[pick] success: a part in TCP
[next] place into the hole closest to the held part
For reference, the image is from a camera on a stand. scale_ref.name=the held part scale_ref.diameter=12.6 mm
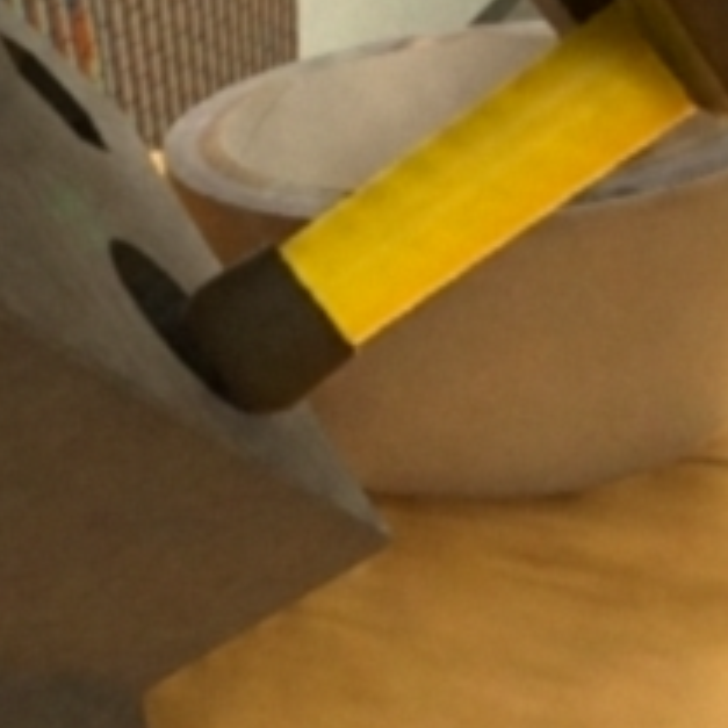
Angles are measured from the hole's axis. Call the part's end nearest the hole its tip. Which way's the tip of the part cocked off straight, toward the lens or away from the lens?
Toward
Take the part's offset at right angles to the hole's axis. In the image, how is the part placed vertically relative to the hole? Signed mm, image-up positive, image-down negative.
-4.5 mm
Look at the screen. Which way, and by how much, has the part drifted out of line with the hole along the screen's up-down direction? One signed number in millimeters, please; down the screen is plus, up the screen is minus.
+4.5 mm
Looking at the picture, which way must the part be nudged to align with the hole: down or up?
Up
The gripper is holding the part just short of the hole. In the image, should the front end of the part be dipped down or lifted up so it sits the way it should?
down
